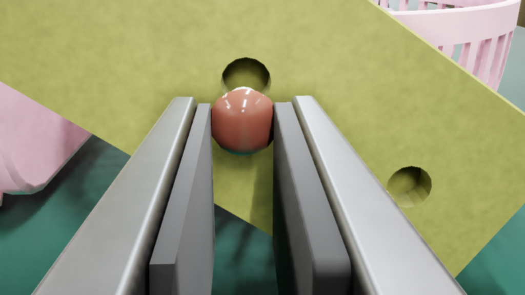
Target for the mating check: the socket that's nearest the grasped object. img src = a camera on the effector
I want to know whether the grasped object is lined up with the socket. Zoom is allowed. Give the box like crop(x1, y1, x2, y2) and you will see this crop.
crop(190, 50, 330, 190)
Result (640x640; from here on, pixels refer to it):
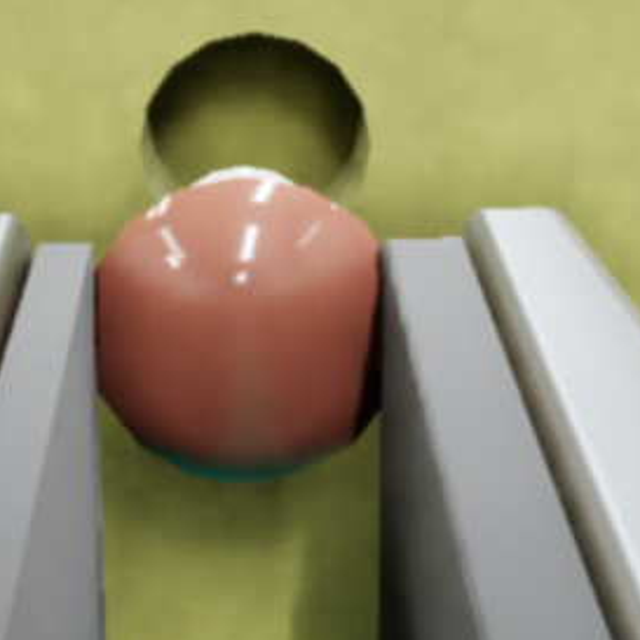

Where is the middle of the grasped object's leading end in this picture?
(244, 243)

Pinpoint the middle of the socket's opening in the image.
(255, 147)

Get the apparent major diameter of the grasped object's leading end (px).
162

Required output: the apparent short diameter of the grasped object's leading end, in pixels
148

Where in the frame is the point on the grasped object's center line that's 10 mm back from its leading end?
(246, 341)

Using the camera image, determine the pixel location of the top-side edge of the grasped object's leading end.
(243, 166)

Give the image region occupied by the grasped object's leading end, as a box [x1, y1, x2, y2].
[163, 166, 325, 317]

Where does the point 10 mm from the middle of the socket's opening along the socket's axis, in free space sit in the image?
(256, 207)

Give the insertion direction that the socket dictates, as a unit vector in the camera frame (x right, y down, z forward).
[-0.03, -0.36, 0.93]

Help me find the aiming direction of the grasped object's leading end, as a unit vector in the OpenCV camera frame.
[-0.04, -0.45, 0.89]

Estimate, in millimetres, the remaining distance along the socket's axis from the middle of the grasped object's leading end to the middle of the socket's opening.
Unclear from nearly end-on: probably 0 to 8 mm. A side view would settle it.

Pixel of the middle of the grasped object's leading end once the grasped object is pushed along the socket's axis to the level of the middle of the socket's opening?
(244, 207)

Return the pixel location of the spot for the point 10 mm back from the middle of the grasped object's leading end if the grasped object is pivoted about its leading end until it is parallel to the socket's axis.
(244, 315)

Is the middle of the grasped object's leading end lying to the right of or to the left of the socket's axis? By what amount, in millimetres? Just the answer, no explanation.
1 mm left

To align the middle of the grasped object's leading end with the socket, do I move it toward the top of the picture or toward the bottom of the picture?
Up

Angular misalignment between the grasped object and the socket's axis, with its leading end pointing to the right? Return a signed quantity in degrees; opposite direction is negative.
0

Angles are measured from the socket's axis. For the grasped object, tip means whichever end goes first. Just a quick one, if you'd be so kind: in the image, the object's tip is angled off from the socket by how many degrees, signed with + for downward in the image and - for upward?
-6°

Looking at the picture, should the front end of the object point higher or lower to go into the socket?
lower

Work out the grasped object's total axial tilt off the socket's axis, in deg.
6
